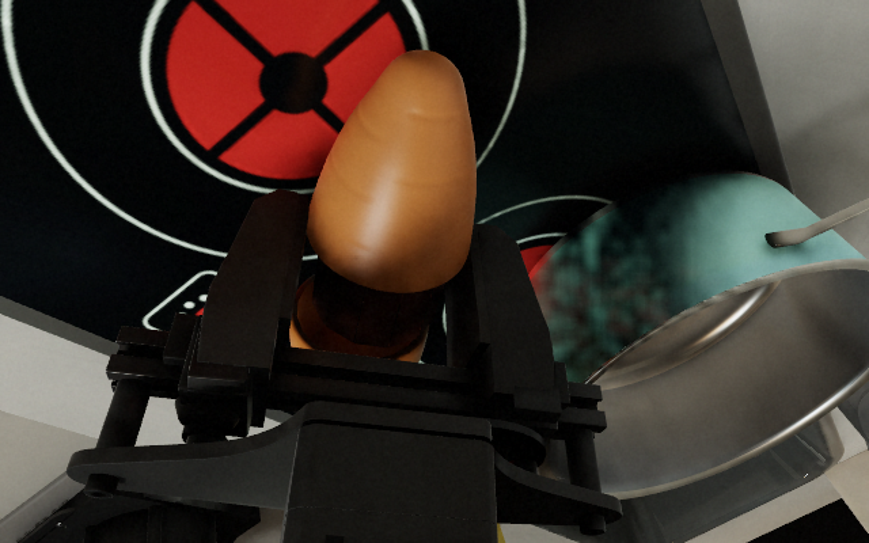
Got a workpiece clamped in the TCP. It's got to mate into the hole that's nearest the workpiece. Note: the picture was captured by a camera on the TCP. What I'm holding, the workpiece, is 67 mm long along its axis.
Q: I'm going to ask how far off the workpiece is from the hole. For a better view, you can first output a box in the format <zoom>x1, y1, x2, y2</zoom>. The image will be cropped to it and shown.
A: <zoom>180, 10, 660, 490</zoom>
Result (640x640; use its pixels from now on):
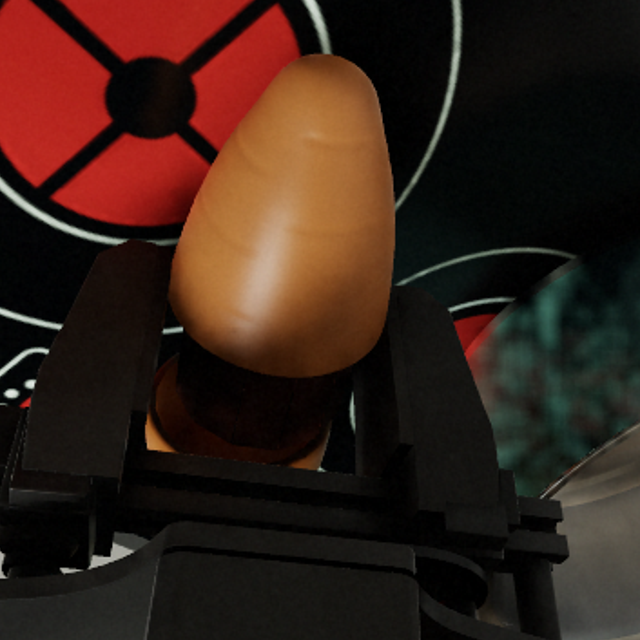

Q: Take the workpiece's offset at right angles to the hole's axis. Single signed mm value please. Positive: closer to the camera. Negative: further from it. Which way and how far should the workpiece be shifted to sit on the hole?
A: -2.4

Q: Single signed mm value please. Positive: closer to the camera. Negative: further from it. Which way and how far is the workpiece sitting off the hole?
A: 2.4

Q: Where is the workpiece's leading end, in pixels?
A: x=258, y=385

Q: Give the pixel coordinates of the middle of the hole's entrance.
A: x=240, y=400

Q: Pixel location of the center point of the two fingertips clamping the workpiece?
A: x=271, y=302

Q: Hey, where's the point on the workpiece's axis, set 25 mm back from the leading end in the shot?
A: x=282, y=287

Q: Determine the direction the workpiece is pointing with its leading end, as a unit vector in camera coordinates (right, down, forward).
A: [-0.23, 0.70, 0.67]

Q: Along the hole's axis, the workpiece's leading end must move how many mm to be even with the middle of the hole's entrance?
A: 7.3 mm

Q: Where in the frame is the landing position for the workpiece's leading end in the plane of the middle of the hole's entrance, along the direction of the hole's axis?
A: x=255, y=411

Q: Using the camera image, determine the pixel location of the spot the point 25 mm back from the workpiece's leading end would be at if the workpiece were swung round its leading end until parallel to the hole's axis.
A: x=269, y=285
